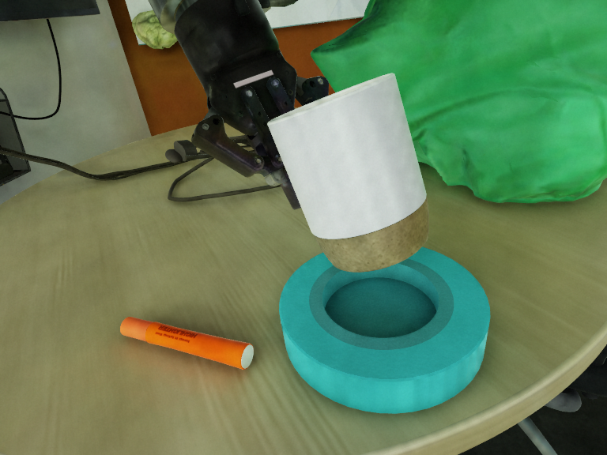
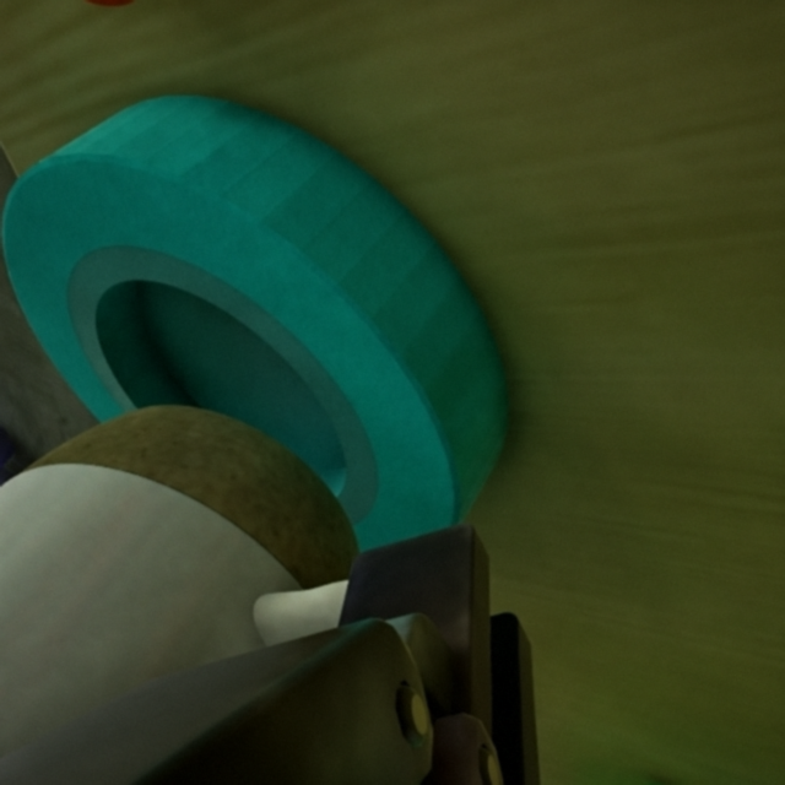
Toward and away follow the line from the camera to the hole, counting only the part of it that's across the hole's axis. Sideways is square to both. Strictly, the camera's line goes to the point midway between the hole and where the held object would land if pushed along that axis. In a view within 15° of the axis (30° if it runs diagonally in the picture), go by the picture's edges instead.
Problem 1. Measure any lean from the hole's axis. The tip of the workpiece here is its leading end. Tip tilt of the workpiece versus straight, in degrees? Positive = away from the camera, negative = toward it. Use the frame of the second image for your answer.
+17°
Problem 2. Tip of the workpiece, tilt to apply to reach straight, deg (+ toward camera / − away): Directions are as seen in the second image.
17°
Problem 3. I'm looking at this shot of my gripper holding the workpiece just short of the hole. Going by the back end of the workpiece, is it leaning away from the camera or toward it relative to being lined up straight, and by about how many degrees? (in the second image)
Toward the camera, 17°
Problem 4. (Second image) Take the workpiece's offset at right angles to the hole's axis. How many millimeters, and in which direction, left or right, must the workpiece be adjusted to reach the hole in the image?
22.0 mm, left
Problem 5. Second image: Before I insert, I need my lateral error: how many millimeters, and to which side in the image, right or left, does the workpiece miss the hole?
22.0 mm, right
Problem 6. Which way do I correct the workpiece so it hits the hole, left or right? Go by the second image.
left
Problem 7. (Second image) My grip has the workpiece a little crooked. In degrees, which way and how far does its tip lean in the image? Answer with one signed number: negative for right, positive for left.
2°
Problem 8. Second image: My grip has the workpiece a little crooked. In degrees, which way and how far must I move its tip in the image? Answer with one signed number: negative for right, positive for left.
-2°
